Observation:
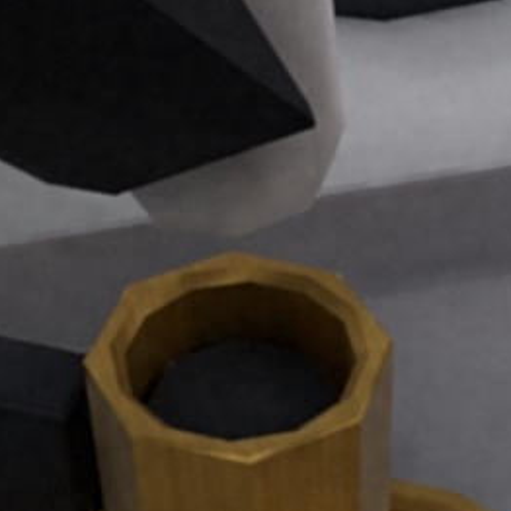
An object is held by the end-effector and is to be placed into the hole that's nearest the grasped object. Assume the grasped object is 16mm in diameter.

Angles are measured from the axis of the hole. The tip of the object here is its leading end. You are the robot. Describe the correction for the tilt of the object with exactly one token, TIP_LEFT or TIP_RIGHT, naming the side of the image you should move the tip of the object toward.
TIP_LEFT
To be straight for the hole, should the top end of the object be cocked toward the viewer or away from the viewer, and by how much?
Toward the viewer, 2°
